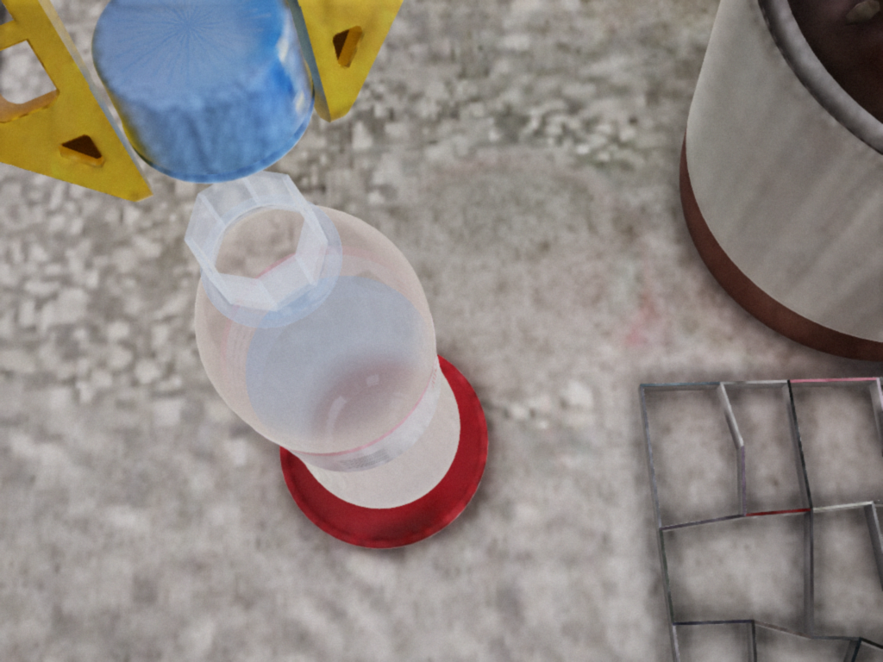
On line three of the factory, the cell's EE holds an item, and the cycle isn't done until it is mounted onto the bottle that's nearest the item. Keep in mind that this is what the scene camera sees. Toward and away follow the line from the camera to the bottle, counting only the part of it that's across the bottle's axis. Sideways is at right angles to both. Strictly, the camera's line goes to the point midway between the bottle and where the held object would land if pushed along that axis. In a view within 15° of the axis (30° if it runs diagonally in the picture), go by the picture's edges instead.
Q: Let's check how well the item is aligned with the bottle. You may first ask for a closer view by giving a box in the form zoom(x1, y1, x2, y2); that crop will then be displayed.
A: zoom(10, 0, 460, 450)
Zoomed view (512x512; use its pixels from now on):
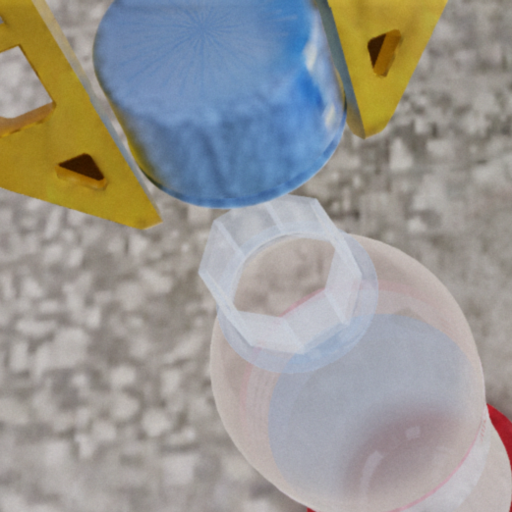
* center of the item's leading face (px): (240, 123)
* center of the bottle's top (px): (271, 255)
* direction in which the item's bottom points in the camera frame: [0.06, 0.46, 0.89]
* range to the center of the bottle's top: 19.8 cm
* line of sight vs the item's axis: 43°
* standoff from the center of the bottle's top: 35.0 mm
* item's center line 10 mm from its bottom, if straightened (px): (219, 85)

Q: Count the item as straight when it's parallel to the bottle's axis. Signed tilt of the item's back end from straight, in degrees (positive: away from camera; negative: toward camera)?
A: +7°

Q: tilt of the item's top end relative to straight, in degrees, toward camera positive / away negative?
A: -7°

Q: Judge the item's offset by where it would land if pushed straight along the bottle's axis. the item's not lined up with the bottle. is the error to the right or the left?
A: to the right

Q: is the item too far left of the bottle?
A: no

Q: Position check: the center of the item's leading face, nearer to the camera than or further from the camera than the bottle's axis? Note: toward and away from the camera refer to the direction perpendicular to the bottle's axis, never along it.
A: further

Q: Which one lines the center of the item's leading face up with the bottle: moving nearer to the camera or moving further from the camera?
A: nearer
